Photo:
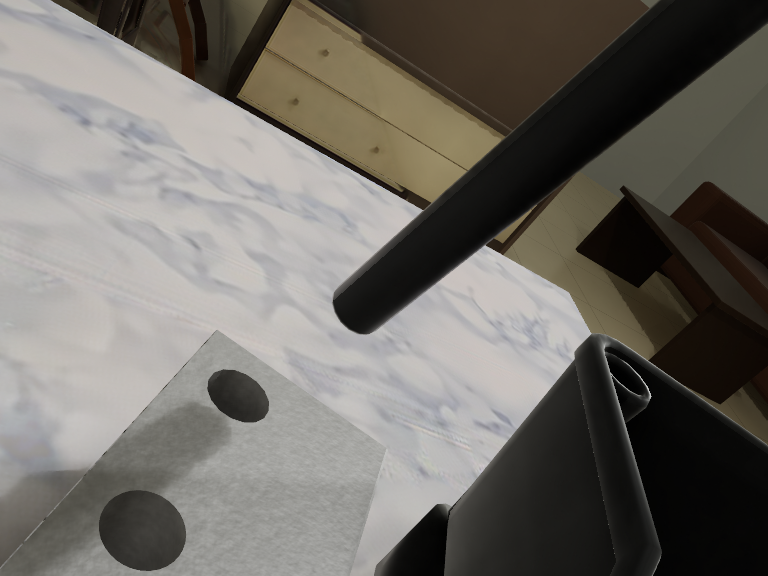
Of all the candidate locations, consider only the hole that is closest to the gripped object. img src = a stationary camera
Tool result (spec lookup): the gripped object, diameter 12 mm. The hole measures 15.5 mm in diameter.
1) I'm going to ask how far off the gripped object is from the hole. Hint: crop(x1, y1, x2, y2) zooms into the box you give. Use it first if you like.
crop(80, 120, 500, 540)
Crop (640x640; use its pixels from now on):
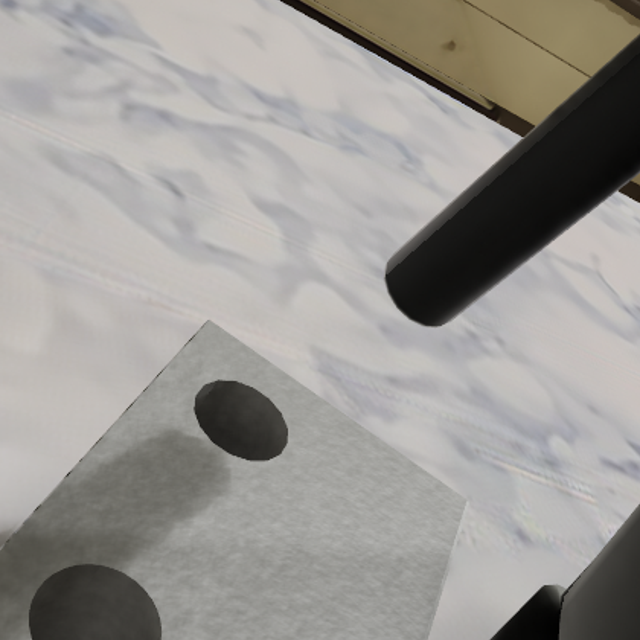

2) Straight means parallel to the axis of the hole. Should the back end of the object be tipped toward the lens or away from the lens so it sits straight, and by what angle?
Away from the lens, 11°

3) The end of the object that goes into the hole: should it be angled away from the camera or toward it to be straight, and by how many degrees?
Toward the camera, 11°

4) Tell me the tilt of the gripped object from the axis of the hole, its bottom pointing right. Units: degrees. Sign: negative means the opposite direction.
-9

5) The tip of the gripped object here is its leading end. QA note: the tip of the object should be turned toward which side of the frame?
Right
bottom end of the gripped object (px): [417, 290]
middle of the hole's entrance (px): [242, 419]
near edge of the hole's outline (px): [219, 447]
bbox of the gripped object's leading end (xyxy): [381, 253, 452, 329]
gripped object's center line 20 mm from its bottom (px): [512, 211]
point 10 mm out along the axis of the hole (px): [273, 376]
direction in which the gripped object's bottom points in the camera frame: [-0.63, 0.52, 0.58]
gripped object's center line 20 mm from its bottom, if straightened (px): [501, 184]
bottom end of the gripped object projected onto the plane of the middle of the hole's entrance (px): [292, 451]
